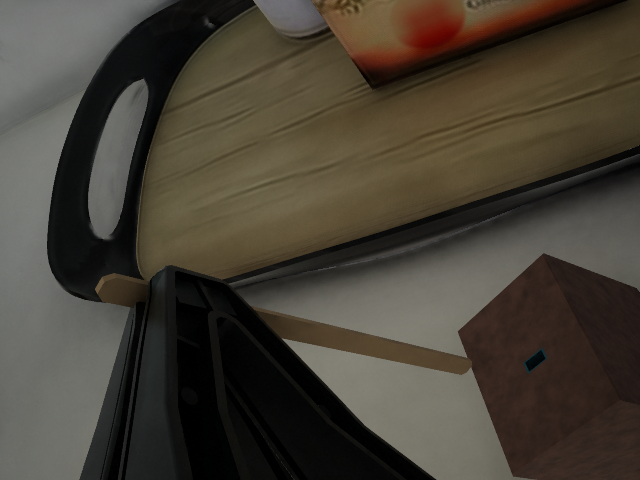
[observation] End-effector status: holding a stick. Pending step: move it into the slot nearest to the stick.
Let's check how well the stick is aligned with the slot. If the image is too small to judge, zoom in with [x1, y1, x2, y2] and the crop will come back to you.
[380, 220, 640, 480]
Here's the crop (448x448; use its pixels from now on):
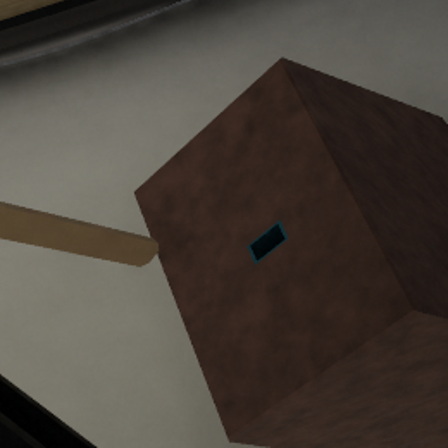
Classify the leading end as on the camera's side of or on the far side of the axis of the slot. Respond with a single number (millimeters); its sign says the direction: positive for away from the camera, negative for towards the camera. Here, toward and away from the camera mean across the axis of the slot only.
+3.5
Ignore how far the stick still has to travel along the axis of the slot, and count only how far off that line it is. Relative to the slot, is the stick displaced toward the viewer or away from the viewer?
Away from the viewer
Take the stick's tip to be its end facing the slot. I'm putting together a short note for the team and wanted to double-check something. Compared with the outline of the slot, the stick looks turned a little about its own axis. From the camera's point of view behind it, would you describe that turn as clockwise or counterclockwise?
Counterclockwise
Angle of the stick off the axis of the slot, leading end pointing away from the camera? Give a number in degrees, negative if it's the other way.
+15.6
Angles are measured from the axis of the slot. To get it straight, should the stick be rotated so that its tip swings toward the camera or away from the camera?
Toward the camera
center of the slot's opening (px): (267, 242)
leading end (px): (151, 253)
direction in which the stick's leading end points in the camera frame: [0.67, 0.24, 0.70]
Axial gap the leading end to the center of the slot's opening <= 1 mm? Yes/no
no
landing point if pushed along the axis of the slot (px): (243, 275)
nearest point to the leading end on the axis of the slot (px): (175, 218)
